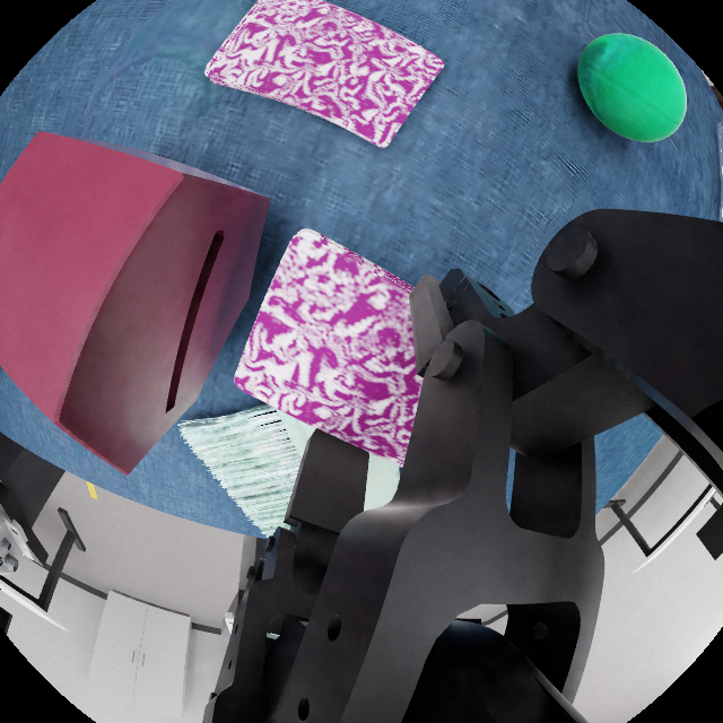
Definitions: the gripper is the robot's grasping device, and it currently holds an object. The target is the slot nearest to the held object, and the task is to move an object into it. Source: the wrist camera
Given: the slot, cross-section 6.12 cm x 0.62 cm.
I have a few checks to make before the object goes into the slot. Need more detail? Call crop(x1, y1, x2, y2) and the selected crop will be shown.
crop(90, 40, 530, 480)
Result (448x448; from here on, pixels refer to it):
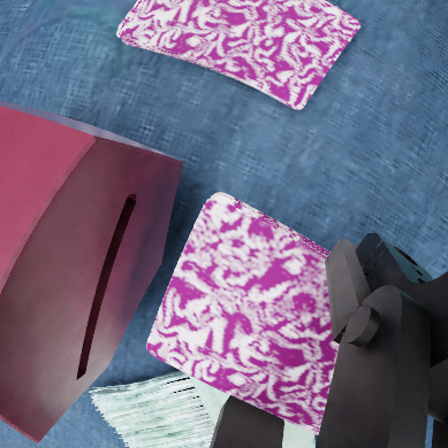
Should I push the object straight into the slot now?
Not yet. Tilt the object's rear end 3 degrees toward the camera, pivoting on its leading end. Twist it 12 degrees clockwise, as seen from its rear end. Shift the object 14.1 mm down in the image and 4.3 mm toward the camera. Then guide it straight in.
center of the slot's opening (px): [98, 298]
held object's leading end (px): [170, 280]
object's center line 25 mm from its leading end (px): [246, 321]
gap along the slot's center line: 15.4 mm
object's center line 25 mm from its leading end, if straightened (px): [247, 321]
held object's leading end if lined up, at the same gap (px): [143, 324]
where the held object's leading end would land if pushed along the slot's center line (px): [126, 257]
